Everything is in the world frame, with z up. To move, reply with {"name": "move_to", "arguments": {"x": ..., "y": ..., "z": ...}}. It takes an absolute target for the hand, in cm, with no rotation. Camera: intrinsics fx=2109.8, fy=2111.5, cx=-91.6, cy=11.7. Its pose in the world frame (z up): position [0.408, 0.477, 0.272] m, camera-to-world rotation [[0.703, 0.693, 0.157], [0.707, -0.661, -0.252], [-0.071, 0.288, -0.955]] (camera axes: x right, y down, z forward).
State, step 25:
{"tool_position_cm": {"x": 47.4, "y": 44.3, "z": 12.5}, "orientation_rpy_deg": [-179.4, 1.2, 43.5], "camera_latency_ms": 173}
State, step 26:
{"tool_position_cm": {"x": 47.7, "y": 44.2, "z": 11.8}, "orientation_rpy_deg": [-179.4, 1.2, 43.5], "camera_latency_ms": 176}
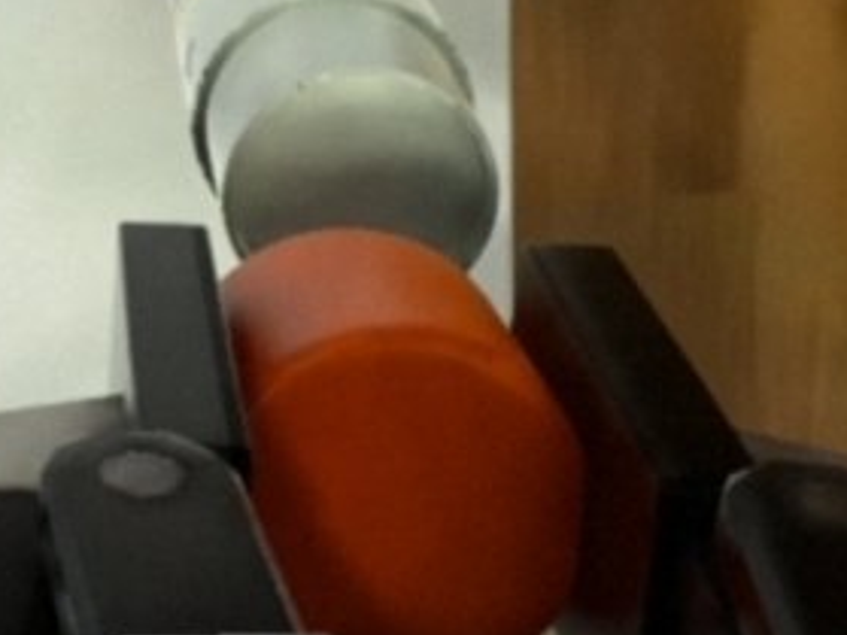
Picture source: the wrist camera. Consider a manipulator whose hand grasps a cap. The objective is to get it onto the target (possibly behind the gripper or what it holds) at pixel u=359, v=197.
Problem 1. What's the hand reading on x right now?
47.7 cm
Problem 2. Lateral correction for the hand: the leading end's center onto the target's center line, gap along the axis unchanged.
{"name": "move_to", "arguments": {"x": 47.2, "y": 45.1, "z": 11.8}}
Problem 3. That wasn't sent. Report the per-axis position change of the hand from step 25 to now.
{"x": 0.3, "y": -0.1, "z": -0.7}
